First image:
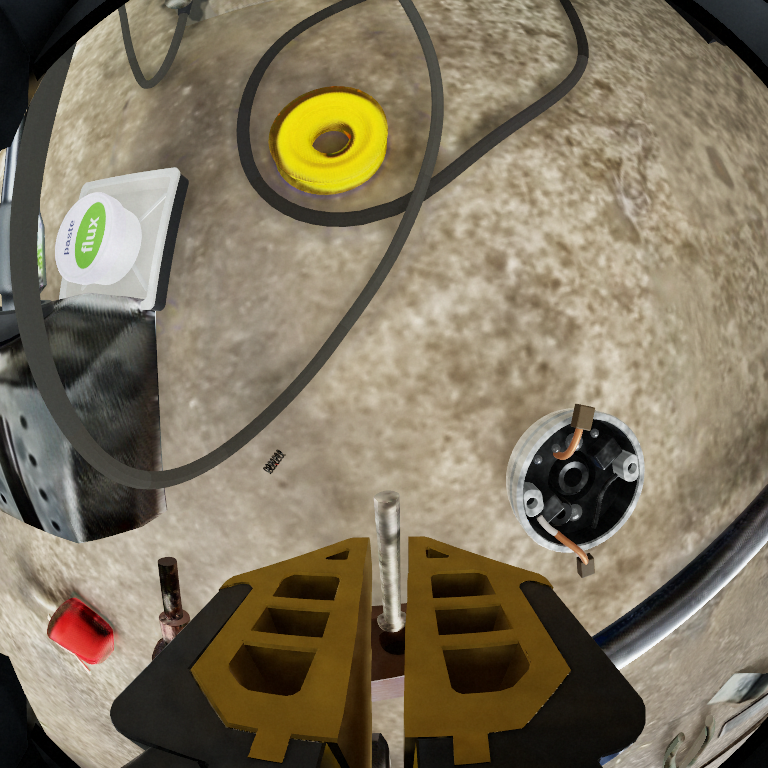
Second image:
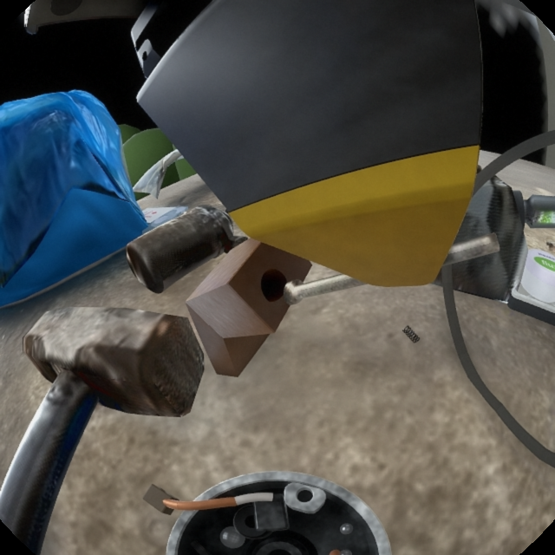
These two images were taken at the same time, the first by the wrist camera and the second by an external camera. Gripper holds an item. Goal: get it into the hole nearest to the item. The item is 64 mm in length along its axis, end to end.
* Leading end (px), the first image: (392, 623)
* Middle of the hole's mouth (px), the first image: (399, 640)
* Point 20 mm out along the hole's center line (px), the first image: (397, 618)
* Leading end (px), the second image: (291, 292)
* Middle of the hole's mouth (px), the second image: (273, 284)
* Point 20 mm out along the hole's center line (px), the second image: (319, 269)
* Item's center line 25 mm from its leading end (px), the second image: (354, 277)
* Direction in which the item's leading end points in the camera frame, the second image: [-0.66, 0.20, 0.72]
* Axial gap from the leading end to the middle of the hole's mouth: 3.3 mm
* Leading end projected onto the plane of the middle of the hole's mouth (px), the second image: (284, 294)
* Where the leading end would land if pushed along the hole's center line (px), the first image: (393, 626)

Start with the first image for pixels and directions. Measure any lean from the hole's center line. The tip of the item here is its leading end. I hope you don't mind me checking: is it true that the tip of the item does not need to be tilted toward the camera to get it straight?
Yes

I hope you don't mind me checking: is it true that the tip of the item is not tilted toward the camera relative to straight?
No

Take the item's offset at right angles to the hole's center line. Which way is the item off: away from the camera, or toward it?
away

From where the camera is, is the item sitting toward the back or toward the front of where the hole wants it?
back

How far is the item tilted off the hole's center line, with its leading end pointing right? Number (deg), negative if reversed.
-1

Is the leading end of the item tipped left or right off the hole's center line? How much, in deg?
Left, 1°

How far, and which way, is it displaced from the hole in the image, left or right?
1.4 mm left

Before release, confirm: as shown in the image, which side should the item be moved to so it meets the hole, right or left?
Right
